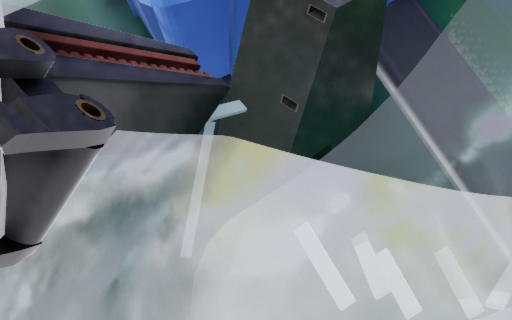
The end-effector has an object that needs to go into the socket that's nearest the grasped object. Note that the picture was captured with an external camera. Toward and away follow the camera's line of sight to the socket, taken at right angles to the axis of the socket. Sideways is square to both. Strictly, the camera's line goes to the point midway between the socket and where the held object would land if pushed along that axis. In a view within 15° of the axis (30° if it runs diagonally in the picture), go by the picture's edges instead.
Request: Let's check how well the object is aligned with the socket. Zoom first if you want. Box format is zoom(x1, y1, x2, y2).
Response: zoom(210, 30, 320, 140)
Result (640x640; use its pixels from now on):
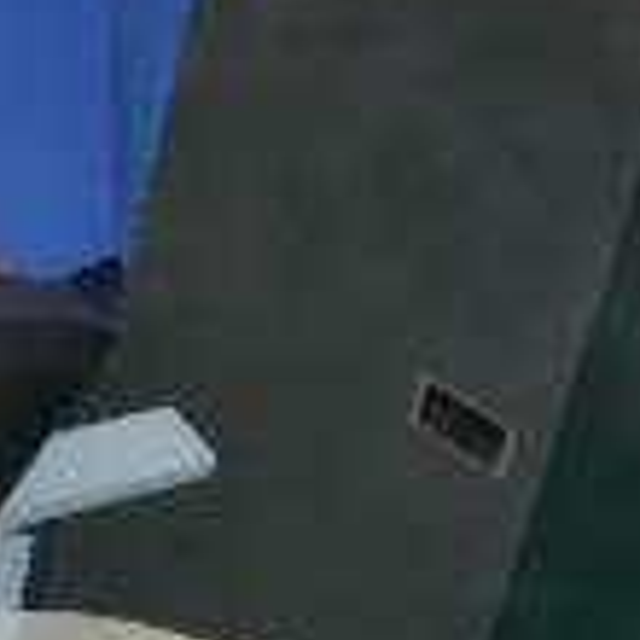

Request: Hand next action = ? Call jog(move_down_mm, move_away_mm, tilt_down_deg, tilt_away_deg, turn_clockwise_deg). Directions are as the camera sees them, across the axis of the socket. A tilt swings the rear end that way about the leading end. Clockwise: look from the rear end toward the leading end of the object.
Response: jog(7.5, -0.1, 10, 6, -15)
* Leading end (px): [188, 441]
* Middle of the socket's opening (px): [462, 426]
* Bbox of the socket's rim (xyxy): [415, 381, 508, 472]
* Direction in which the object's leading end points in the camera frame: [0.61, -0.21, 0.77]
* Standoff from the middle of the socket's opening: 21 mm
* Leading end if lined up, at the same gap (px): [257, 554]
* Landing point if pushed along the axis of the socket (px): [396, 320]
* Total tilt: 11 degrees
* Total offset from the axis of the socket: 8 mm
